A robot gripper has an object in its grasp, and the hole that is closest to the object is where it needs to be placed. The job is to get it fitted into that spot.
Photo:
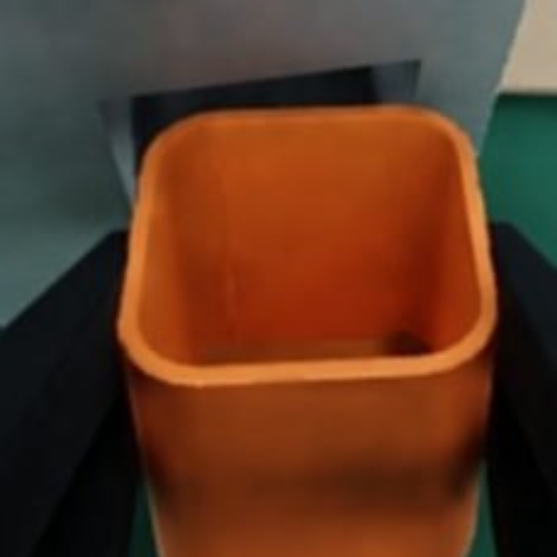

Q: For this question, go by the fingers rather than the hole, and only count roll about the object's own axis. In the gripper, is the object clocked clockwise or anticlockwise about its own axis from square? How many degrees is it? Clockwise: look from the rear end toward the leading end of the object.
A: 0 degrees
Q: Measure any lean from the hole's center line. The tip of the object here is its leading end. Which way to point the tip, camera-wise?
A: Toward the camera.
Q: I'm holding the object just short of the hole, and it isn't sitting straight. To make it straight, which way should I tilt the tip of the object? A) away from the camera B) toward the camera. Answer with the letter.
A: B
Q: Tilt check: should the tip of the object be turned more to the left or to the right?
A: left
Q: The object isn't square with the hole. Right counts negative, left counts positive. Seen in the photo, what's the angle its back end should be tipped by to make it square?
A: -6°
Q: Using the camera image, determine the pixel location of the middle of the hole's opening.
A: (266, 152)
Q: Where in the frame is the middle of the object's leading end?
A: (312, 226)
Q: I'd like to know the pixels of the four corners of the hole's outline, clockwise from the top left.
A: (95, 100), (422, 58), (397, 191), (138, 230)
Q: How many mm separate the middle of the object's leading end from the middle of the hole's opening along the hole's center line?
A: 9.5 mm
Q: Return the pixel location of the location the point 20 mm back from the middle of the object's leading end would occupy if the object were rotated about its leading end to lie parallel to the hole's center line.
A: (339, 416)
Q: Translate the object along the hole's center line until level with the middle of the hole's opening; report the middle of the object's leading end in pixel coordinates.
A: (300, 147)
